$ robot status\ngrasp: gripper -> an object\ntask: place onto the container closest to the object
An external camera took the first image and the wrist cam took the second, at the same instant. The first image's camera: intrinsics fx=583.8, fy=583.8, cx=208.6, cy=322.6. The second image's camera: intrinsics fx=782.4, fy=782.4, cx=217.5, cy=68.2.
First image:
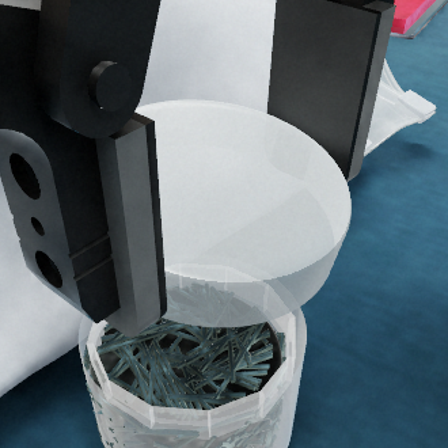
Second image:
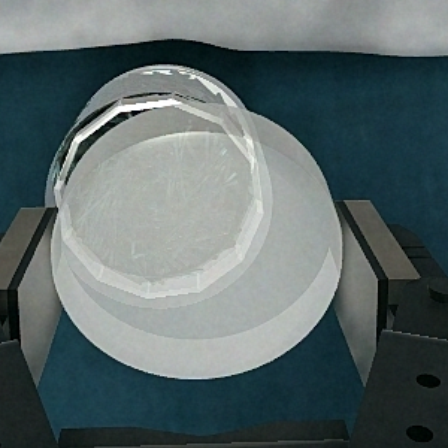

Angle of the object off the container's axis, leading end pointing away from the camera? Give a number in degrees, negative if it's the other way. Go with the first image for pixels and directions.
7

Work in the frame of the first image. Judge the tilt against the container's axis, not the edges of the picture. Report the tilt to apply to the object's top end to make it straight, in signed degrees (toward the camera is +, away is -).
-7°

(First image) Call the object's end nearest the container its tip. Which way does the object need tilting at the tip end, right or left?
Right

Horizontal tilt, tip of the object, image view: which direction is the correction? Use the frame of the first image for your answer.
Right

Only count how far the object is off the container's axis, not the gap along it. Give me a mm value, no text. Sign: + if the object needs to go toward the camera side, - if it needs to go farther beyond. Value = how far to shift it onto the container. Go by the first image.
8.1

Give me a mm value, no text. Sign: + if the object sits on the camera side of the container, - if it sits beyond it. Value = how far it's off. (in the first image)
-8.1
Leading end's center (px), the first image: (208, 224)
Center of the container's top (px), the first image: (192, 330)
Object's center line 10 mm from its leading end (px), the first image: (214, 186)
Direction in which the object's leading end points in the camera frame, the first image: [-0.13, 0.61, 0.79]
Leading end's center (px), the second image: (197, 228)
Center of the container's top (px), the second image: (159, 201)
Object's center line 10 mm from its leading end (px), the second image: (197, 257)
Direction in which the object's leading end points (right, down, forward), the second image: [-0.04, -0.35, 0.94]
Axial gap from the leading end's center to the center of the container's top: 23.4 mm
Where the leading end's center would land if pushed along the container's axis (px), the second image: (197, 188)
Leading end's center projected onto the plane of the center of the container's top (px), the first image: (209, 304)

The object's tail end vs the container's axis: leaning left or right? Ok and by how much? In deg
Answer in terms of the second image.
Right, 1°

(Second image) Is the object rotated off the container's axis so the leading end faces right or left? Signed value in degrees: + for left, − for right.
1
